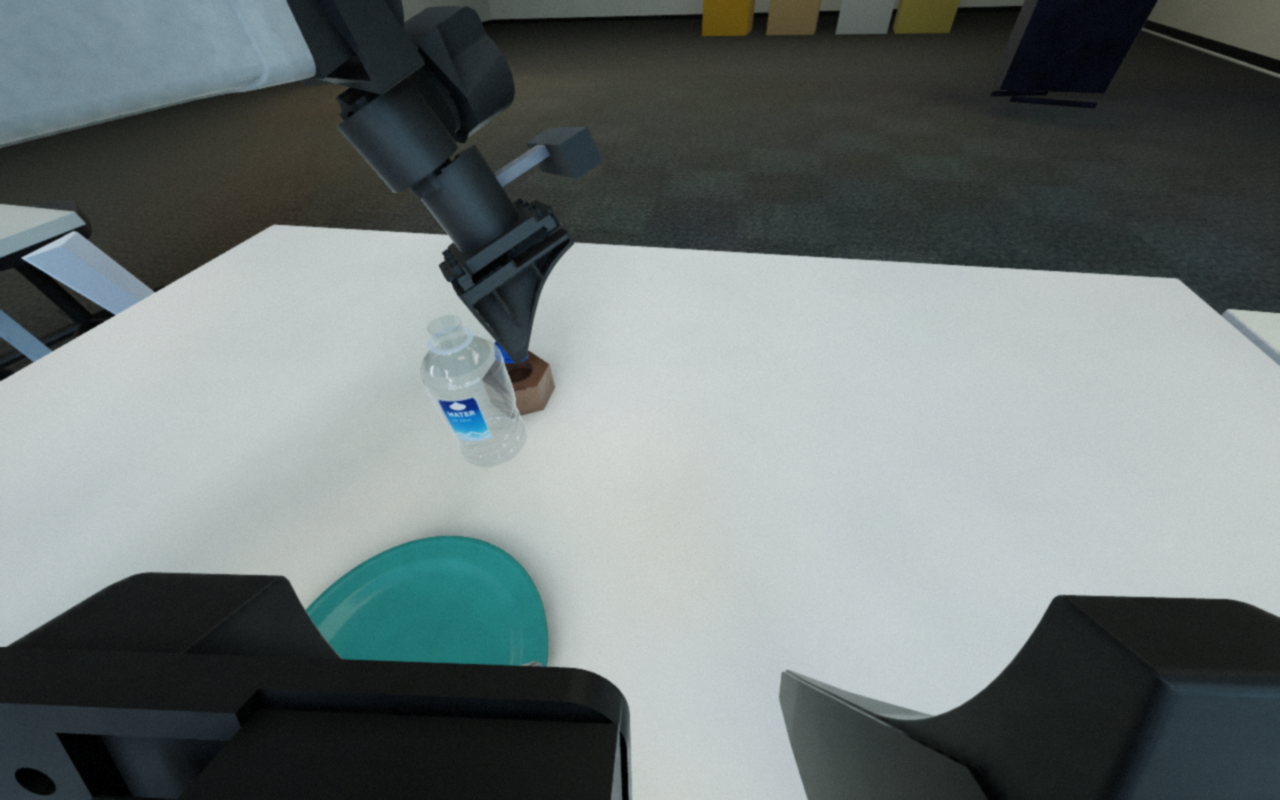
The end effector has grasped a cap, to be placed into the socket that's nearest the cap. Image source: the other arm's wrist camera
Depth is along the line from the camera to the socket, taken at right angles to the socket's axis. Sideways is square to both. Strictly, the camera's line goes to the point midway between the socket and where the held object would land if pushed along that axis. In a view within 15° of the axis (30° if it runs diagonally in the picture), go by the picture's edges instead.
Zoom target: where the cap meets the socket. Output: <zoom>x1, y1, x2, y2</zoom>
<zoom>470, 320, 570, 420</zoom>
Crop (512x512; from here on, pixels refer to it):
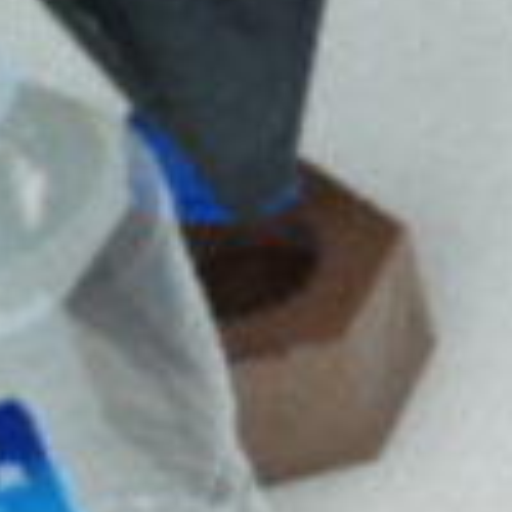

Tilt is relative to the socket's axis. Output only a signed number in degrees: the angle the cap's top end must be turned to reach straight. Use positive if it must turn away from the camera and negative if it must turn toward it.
-15

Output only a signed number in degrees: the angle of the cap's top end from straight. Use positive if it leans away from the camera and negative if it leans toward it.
15

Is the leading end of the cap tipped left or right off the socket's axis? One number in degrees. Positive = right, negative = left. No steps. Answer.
-12

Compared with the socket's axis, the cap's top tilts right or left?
Right

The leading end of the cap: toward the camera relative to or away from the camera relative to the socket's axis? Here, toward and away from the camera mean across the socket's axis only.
Away

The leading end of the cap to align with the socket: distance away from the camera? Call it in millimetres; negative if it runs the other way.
-6

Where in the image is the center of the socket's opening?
(235, 263)

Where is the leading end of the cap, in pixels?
(214, 190)

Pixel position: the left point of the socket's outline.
(151, 287)

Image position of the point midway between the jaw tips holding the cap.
(240, 169)

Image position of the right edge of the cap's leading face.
(298, 184)

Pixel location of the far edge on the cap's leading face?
(200, 162)

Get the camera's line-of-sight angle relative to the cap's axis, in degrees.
69

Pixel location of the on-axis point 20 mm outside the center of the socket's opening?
(208, 179)

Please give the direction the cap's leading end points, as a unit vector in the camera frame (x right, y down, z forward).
[-0.06, 0.89, 0.45]

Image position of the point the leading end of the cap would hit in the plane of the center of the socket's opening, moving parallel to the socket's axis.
(231, 243)

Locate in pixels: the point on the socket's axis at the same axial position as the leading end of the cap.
(218, 211)
